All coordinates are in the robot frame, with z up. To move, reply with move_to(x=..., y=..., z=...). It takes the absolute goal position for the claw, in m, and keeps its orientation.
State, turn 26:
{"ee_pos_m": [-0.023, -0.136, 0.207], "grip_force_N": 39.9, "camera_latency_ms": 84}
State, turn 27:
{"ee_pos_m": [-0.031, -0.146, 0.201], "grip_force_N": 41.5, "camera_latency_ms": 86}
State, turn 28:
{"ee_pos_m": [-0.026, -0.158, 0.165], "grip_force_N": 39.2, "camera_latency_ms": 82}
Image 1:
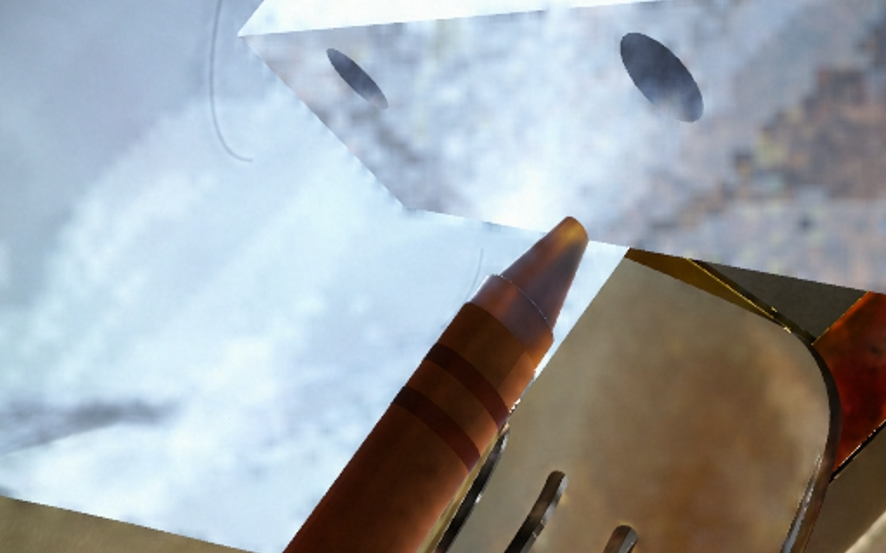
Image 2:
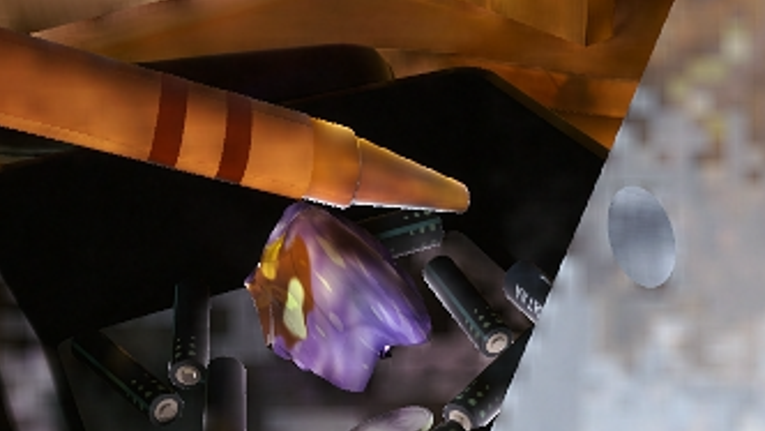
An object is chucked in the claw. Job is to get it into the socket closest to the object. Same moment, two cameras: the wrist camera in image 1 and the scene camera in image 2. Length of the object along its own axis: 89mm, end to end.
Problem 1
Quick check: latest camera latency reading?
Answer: 82 ms

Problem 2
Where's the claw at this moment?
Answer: [-0.026, -0.158, 0.165]

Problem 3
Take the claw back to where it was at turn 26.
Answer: move_to(x=-0.023, y=-0.136, z=0.207)
